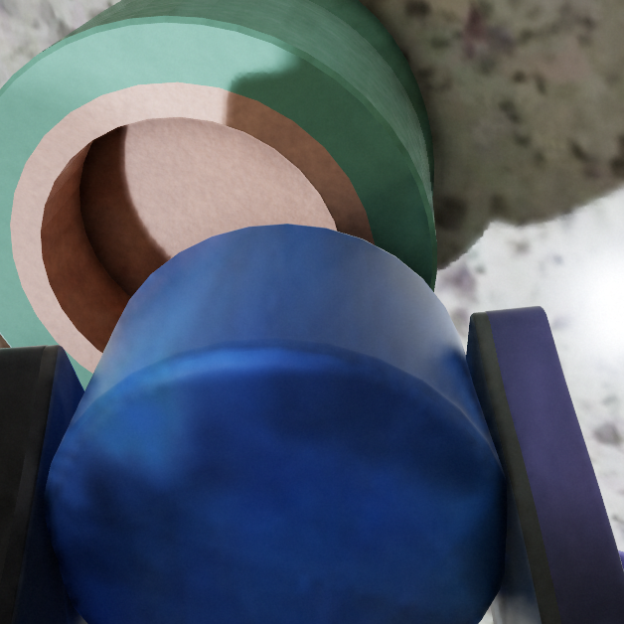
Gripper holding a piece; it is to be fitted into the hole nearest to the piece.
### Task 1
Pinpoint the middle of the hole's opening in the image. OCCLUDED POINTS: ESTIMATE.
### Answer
(189, 267)

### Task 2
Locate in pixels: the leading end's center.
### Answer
(285, 385)

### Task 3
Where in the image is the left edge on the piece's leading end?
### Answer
(112, 336)

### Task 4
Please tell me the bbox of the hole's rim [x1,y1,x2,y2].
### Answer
[41, 118, 342, 390]

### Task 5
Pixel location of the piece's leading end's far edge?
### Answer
(239, 515)

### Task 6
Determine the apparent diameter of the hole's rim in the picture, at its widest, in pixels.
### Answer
311

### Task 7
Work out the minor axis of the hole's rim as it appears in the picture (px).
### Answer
263

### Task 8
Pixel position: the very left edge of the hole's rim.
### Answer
(40, 219)

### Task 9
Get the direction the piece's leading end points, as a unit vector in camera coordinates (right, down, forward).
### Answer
[0.05, -0.44, 0.90]

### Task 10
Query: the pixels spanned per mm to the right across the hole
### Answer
7.2

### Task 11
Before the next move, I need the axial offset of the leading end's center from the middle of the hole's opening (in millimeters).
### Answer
20.0

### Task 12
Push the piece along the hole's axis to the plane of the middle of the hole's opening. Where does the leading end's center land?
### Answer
(302, 297)

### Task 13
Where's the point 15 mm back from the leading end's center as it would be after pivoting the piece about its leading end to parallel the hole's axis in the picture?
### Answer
(268, 475)

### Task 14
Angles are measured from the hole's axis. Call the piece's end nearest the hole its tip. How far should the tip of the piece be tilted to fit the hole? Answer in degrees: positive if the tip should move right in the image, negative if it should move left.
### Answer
+3°

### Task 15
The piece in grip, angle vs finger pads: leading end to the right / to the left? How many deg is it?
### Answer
2° right

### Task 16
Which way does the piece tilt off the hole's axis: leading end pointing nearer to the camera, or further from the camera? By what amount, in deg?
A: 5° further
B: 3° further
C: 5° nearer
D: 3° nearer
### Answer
A

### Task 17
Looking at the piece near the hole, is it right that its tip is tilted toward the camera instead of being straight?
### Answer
No
